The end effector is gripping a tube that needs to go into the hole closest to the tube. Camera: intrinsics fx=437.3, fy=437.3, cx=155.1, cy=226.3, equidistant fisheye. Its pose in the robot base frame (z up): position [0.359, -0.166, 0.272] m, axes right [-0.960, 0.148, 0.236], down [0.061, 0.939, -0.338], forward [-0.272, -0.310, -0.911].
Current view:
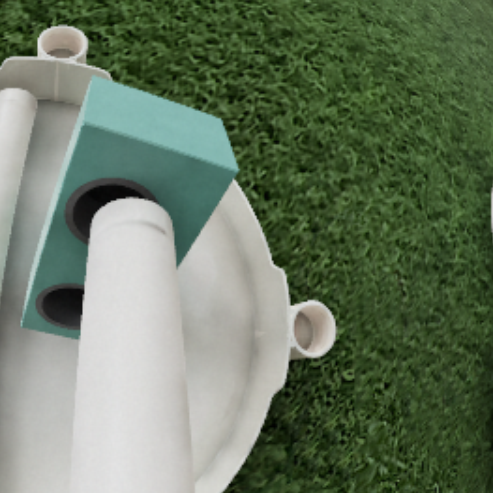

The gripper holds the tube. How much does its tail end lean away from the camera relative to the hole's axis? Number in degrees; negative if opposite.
0
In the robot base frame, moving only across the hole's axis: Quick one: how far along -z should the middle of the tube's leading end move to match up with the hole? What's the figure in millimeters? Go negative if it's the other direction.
1
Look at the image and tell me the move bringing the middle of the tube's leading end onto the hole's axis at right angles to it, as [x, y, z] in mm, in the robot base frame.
[7.0, -0.8, -1.4]
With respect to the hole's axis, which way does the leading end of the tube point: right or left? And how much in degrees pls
Right, 1°
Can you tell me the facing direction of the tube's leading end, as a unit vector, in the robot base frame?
[-0.21, -0.87, -0.45]
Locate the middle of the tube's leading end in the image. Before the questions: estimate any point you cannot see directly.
(131, 229)
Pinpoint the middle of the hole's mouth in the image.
(112, 216)
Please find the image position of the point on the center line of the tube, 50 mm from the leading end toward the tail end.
(131, 348)
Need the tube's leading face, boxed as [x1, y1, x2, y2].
[91, 197, 172, 257]
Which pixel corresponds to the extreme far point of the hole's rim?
(112, 245)
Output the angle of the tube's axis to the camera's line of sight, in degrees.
43°
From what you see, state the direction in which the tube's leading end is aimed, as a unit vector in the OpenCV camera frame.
[-0.03, -0.67, 0.74]
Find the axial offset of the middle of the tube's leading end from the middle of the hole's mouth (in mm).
7 mm
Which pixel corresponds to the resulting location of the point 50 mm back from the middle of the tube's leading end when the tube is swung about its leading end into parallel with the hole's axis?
(133, 348)
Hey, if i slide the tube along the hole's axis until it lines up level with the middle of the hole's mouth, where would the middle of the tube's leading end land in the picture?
(131, 216)
